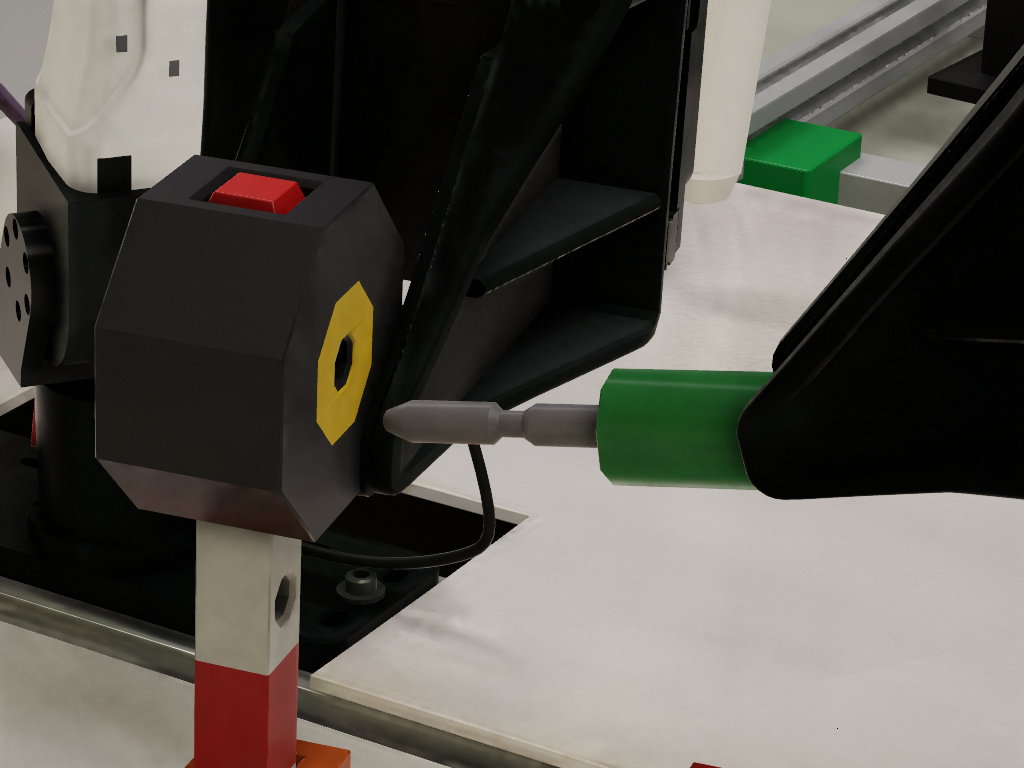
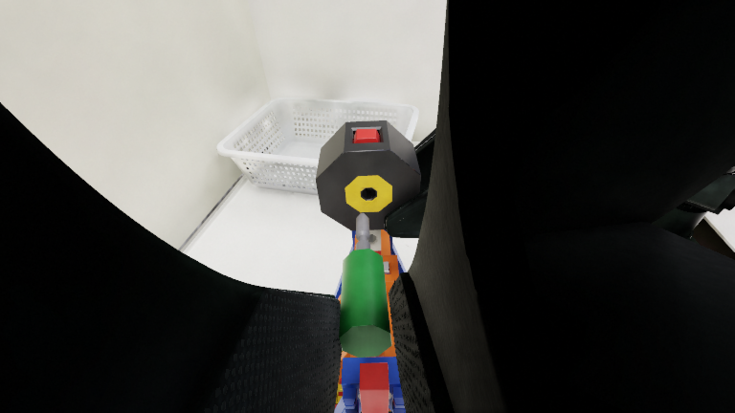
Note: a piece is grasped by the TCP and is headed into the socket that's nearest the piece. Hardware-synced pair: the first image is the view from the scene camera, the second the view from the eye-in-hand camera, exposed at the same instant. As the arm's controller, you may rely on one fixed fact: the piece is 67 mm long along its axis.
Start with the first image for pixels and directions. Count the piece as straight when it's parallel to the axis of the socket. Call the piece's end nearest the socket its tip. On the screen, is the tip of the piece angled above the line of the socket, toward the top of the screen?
No
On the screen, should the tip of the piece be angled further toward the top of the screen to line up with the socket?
Yes
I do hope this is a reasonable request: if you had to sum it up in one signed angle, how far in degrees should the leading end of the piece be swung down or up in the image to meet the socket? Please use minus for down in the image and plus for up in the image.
+8°
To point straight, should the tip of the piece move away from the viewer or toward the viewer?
toward
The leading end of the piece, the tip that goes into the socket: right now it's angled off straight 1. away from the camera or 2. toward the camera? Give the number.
1
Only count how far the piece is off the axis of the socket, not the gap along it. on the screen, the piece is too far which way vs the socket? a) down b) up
a
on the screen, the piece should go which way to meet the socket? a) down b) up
b
